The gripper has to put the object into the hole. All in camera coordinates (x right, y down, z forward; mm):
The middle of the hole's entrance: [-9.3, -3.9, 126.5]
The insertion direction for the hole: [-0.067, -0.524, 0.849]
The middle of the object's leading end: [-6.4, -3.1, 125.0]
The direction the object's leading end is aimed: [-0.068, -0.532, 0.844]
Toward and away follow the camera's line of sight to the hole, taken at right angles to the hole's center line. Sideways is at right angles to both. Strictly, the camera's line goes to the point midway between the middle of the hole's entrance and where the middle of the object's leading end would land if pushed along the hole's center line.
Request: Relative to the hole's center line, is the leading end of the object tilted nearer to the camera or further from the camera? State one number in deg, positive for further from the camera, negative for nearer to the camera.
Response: -1

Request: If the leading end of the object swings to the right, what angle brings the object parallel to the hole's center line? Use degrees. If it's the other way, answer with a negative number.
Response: 0

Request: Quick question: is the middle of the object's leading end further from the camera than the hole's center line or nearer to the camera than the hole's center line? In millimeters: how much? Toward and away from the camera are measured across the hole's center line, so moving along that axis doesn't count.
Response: Nearer, 0.1 mm

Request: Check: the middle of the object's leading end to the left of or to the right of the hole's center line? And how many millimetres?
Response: Right, 2.8 mm
